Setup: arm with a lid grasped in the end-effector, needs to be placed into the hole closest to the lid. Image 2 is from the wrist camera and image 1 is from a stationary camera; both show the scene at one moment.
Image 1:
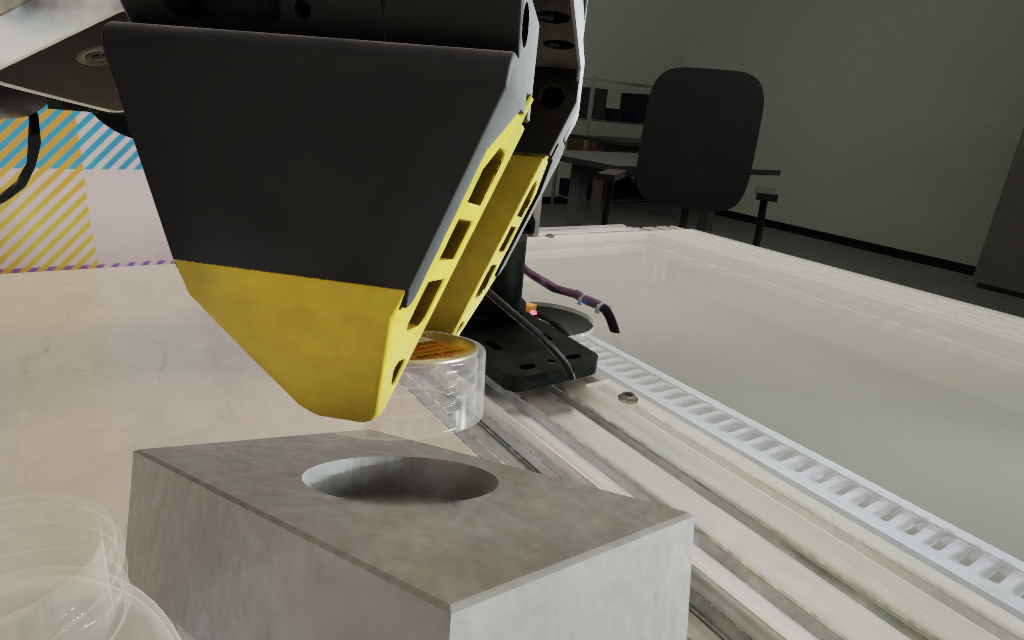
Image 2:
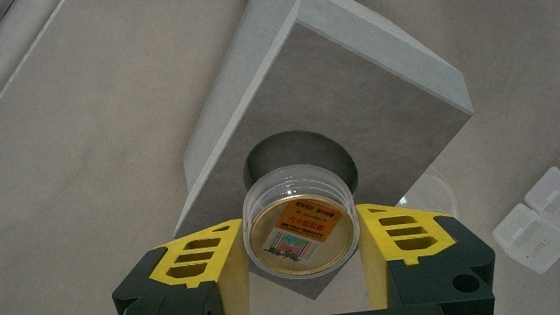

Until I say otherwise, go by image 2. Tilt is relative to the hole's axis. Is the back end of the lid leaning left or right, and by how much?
Right, 9°

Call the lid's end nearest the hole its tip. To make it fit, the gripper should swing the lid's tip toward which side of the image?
Right

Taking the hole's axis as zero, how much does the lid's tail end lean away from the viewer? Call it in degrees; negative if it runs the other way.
-3

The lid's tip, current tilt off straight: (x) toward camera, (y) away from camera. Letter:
y

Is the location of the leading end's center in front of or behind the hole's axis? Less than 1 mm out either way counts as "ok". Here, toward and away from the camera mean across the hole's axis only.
Behind

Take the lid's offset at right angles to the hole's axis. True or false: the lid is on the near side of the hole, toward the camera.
False
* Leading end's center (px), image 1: [395, 410]
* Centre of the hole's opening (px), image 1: [402, 476]
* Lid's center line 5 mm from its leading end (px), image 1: [396, 388]
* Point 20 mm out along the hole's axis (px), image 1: [409, 386]
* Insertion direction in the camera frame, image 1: [-0.07, 1.00, -0.02]
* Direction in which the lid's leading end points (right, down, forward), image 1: [-0.06, 0.99, 0.16]
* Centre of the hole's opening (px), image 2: [300, 179]
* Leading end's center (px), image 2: [298, 210]
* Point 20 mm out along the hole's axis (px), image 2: [295, 214]
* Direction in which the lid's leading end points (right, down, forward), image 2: [-0.06, -0.54, 0.84]
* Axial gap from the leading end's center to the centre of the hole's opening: 14.5 mm
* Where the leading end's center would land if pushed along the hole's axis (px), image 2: [301, 185]
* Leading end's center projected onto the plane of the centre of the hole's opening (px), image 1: [391, 475]
